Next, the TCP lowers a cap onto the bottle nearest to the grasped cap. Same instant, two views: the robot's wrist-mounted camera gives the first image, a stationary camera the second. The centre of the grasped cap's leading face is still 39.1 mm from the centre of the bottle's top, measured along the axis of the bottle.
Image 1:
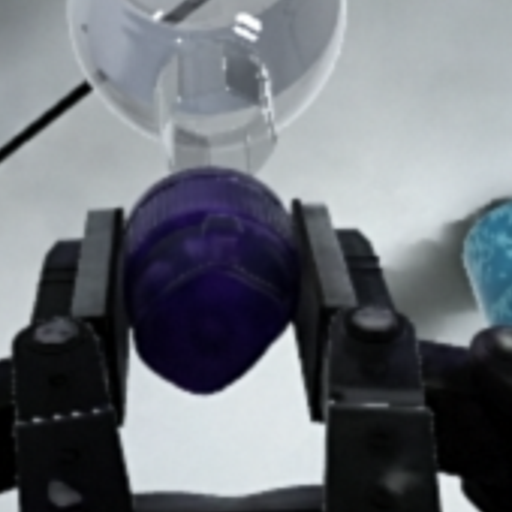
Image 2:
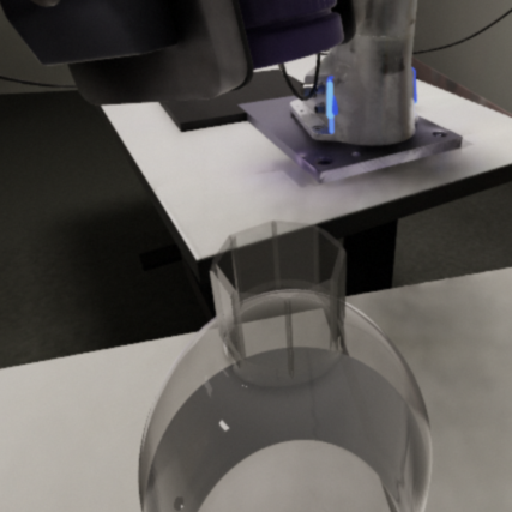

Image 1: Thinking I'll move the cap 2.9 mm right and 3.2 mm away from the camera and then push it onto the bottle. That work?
No. Tilt the cap's rear end 11° away from the camera, pivoting on its leading end. Then make that move, and guide it straight on.
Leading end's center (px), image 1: (208, 245)
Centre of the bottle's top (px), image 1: (215, 138)
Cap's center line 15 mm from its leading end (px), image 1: (211, 289)
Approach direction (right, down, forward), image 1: [-0.05, -0.64, 0.77]
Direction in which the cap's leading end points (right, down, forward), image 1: [-0.04, -0.48, 0.88]
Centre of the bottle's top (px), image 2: (278, 256)
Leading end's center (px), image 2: (240, 58)
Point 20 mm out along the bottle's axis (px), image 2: (273, 166)
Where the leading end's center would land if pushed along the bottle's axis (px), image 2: (257, 261)
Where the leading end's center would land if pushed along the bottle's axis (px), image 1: (201, 127)
